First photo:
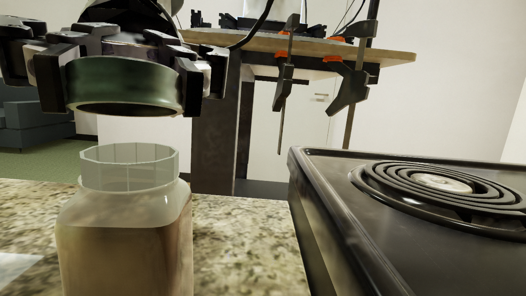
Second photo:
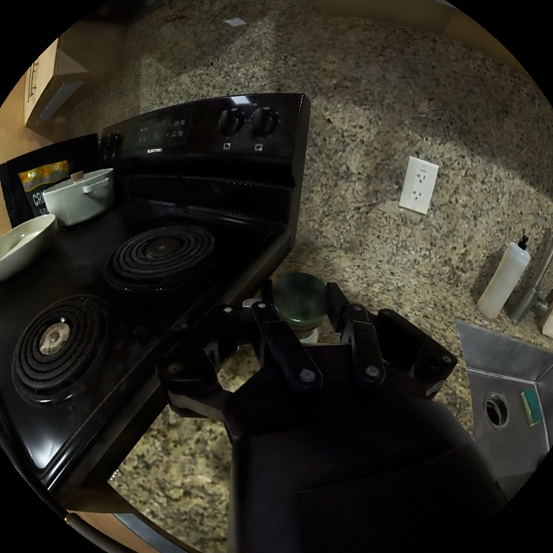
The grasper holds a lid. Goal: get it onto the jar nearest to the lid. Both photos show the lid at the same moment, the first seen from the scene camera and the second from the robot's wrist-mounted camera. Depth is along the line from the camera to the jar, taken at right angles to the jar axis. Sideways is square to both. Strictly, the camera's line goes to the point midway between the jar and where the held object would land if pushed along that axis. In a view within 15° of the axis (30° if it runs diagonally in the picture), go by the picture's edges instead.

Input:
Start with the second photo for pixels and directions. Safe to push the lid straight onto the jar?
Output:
No. Swing the lid's top 3.6° to the left and 13.7° further from the camera, pivoting on its bottom. Then guide it straight on.

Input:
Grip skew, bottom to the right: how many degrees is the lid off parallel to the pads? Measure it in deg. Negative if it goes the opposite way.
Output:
0.1
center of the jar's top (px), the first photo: (132, 151)
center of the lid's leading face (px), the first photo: (131, 111)
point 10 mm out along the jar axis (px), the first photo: (132, 129)
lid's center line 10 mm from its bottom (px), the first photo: (130, 87)
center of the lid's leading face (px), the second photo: (297, 306)
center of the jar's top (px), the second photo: (294, 322)
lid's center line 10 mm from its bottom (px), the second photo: (300, 299)
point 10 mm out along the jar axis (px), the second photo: (296, 314)
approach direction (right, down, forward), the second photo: [-0.08, 0.81, 0.58]
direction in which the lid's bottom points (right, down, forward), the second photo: [-0.09, 0.65, 0.76]
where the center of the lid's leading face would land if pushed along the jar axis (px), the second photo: (294, 322)
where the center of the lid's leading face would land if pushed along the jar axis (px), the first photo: (132, 151)

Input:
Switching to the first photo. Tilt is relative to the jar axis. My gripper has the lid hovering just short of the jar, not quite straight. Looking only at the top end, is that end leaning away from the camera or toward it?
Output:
Away from the camera.

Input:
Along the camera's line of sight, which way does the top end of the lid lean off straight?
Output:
Away from the camera

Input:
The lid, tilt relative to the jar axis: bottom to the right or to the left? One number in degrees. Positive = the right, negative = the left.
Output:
0.0
